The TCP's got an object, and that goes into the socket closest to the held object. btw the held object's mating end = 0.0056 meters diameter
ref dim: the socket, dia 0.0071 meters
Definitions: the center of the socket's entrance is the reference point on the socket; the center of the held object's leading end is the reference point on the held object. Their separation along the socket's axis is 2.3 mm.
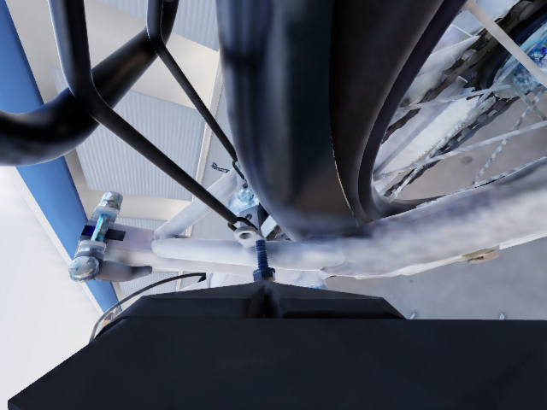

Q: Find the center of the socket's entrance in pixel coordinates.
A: [245, 235]
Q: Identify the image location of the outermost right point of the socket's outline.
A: [252, 235]
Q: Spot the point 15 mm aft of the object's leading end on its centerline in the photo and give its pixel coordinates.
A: [263, 267]
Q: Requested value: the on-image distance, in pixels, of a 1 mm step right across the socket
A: 1.8
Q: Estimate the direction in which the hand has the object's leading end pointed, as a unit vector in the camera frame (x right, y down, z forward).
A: [-0.14, -0.79, 0.60]
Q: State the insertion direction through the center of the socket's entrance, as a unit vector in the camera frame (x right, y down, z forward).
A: [-0.14, -0.79, 0.59]
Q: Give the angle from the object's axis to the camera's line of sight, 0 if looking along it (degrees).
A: 63
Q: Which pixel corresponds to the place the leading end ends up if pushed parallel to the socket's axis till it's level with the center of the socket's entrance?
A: [260, 238]
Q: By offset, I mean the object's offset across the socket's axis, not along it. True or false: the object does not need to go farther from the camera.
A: True
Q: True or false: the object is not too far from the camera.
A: False
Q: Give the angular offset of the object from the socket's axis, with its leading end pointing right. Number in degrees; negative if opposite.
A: 0
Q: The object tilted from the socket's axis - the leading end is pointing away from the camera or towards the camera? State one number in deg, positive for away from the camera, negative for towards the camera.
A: 0
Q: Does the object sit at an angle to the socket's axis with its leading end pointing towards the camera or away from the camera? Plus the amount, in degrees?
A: 0°
